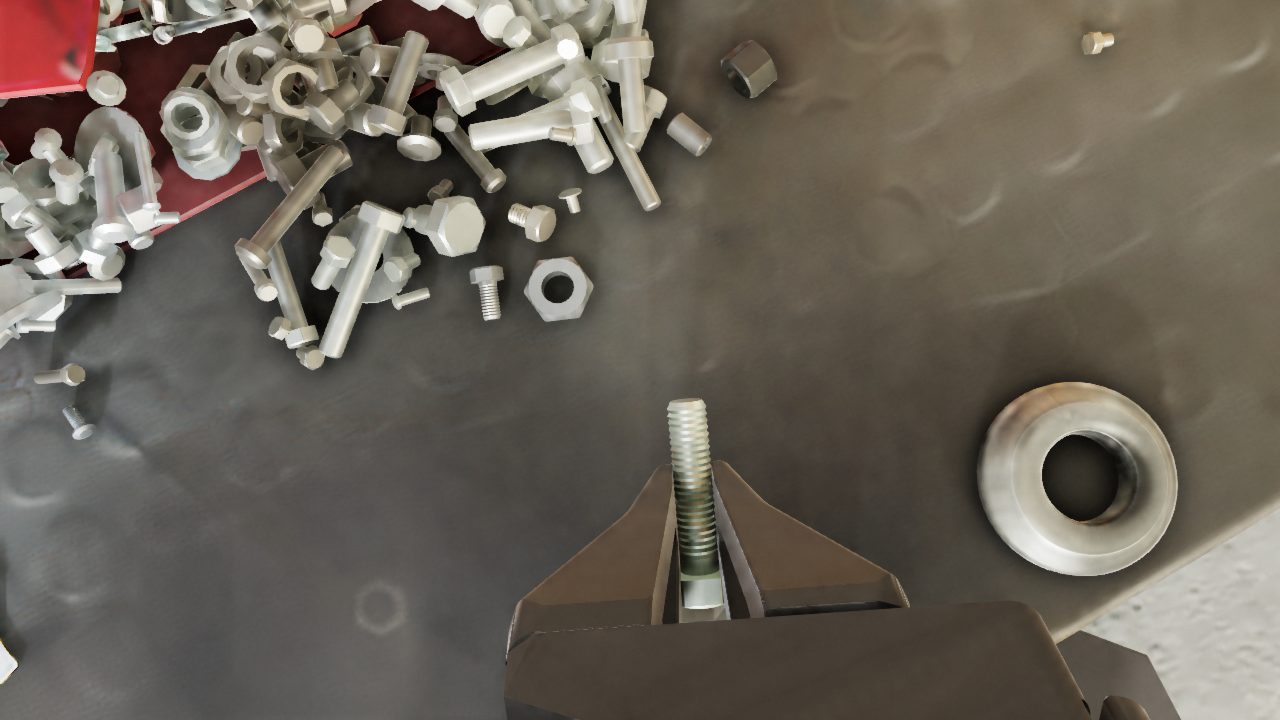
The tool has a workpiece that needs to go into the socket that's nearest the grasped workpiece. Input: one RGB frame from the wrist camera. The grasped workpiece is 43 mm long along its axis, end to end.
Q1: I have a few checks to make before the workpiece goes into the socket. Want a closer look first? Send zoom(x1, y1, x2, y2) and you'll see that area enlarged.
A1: zoom(610, 270, 1010, 670)
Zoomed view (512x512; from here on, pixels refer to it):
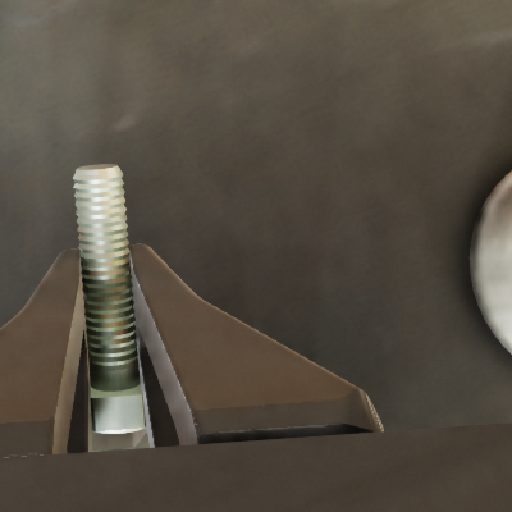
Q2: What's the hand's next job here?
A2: Swing the workpiece's back end 17° towards the camera, pivoting on its leading end. Shift the workpiece 2.0 mm left and 3.6 mm away from the camera. Then push it straight in.
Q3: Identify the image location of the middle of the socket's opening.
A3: (106,422)
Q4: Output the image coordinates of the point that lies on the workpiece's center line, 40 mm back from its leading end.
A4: (98,185)
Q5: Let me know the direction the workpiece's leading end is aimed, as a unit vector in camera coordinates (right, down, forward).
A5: [0.09, 0.99, 0.07]
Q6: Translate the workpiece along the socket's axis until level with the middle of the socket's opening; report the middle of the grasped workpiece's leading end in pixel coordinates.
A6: (119,434)
